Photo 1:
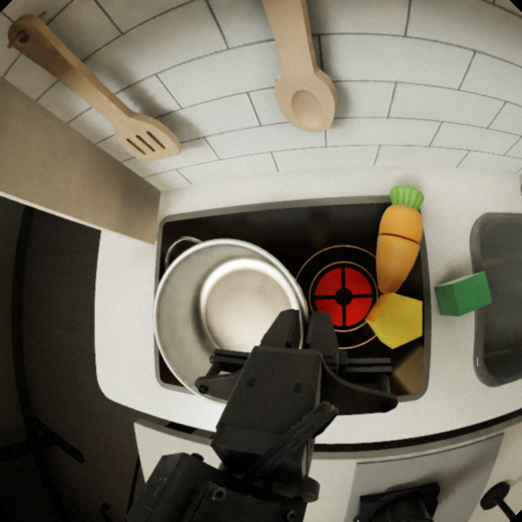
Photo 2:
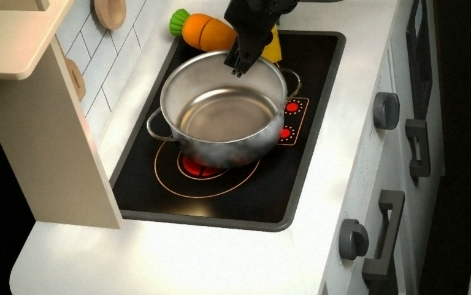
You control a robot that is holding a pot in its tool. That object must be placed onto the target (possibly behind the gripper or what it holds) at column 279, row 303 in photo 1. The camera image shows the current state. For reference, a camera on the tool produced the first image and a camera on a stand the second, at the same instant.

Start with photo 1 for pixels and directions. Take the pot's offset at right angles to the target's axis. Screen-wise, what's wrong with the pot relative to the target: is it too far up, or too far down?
It's too far down on the screen.
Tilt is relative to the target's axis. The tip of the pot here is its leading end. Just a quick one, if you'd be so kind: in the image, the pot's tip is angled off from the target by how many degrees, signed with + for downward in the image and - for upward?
-6°
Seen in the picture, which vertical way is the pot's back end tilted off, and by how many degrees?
Down, 6°
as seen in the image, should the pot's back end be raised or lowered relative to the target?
it should be raised.
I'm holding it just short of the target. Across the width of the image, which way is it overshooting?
To the left.
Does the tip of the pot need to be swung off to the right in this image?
No.
